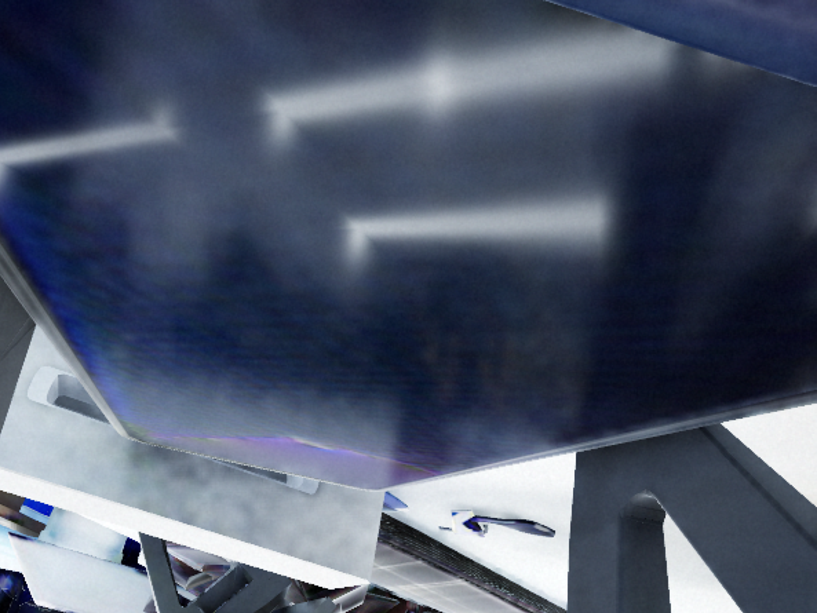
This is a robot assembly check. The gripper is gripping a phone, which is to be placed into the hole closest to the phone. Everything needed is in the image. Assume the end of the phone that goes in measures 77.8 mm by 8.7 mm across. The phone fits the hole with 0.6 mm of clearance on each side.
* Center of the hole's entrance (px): [183, 432]
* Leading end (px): [254, 453]
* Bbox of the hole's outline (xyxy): [46, 374, 306, 486]
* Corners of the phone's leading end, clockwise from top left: [140, 413], [369, 463], [364, 491], [133, 441]
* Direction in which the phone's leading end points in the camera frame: [-0.16, 0.22, 0.96]
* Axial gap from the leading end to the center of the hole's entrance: 6 mm
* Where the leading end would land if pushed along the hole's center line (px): [248, 458]
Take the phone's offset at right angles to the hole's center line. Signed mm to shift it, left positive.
20 mm
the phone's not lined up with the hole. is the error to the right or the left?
to the right
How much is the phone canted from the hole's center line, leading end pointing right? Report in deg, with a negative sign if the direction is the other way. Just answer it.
10
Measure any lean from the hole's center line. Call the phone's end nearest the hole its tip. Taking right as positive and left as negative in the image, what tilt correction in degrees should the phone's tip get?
-10°
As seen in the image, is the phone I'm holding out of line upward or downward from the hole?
downward
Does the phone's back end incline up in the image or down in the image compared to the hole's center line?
Down
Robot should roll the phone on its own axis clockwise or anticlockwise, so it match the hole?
clockwise
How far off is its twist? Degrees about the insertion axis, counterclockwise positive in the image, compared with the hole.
+5
